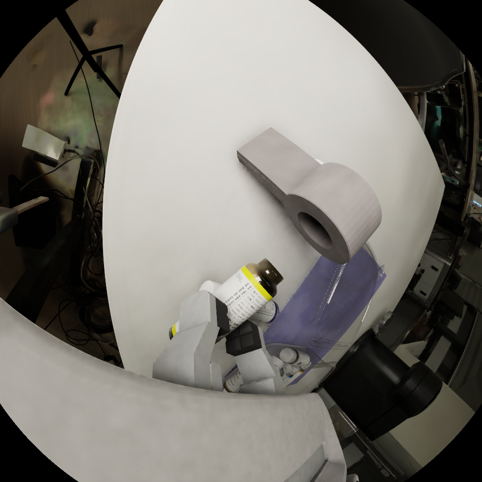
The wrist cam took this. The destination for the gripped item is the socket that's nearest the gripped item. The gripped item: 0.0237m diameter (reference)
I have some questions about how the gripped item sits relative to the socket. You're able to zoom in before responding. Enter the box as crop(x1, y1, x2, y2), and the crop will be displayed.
crop(200, 150, 380, 330)
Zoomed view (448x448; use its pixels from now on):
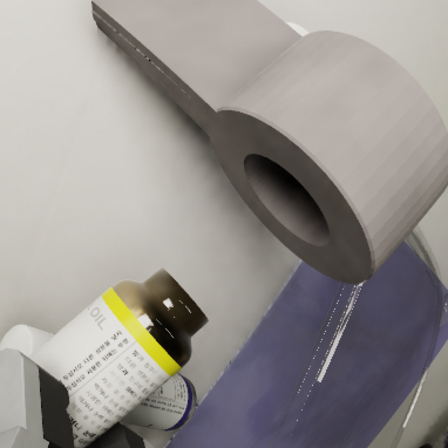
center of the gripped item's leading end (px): (184, 294)
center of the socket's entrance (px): (285, 201)
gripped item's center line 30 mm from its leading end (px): (81, 382)
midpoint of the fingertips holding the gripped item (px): (62, 405)
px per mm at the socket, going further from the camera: 1.5
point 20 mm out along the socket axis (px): (222, 260)
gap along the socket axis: 31 mm
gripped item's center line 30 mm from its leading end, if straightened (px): (80, 383)
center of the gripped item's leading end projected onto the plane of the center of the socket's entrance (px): (283, 203)
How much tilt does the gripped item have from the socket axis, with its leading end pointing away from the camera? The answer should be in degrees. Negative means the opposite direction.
-1
